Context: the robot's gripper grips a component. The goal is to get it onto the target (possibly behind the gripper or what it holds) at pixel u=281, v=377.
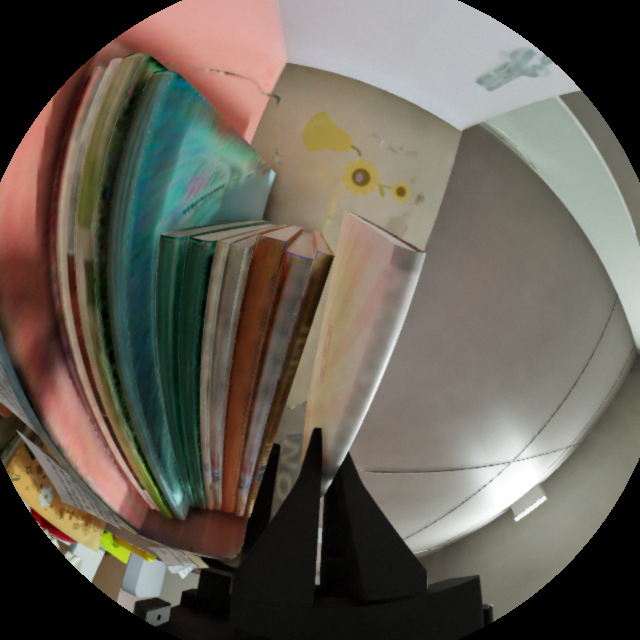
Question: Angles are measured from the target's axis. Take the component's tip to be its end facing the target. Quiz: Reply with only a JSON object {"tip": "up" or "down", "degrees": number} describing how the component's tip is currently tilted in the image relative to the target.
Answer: {"tip": "down", "degrees": 5}
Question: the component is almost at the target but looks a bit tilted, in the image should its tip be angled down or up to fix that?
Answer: its tip should be angled up.
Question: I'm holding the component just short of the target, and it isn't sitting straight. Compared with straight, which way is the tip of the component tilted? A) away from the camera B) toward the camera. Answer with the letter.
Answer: A
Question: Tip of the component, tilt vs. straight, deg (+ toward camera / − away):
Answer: -7°
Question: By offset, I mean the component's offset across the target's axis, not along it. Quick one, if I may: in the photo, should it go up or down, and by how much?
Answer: Down, 3 mm
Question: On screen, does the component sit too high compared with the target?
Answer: Yes
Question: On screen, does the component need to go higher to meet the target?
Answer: No
